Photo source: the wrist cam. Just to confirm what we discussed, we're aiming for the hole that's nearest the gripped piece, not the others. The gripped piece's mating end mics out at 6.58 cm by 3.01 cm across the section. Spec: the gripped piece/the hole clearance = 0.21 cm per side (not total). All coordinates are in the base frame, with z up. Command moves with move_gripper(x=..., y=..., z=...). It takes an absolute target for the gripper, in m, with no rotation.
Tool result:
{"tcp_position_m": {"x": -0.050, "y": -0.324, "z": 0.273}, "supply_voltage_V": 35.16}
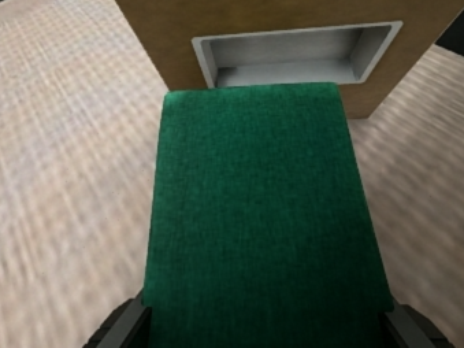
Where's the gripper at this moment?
{"x": -0.050, "y": -0.324, "z": 0.273}
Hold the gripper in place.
move_gripper(x=-0.050, y=-0.324, z=0.273)
